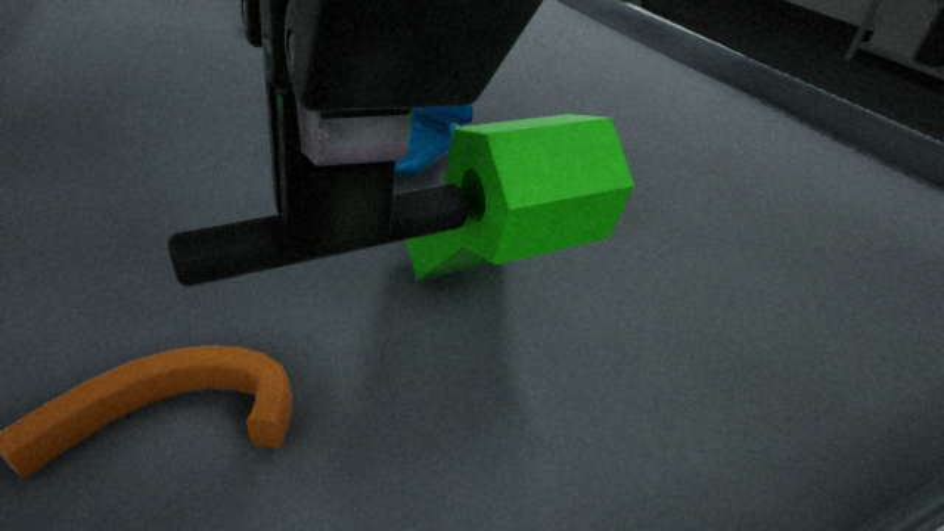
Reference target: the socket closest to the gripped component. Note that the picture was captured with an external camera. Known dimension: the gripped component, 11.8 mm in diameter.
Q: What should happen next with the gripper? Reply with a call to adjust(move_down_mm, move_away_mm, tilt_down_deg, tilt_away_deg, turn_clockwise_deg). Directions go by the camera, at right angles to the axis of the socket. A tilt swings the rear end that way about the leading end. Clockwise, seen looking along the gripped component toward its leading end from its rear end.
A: adjust(-1.8, -1.4, -1, 0, 0)
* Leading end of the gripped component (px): (460, 204)
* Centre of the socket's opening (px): (472, 195)
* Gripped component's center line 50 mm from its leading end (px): (260, 244)
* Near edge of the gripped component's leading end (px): (469, 203)
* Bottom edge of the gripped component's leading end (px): (464, 226)
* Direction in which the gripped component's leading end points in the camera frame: [0.89, -0.22, 0.40]
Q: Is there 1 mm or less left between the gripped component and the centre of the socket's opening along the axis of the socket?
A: No
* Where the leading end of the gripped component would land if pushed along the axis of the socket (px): (471, 202)
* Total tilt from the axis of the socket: 1°
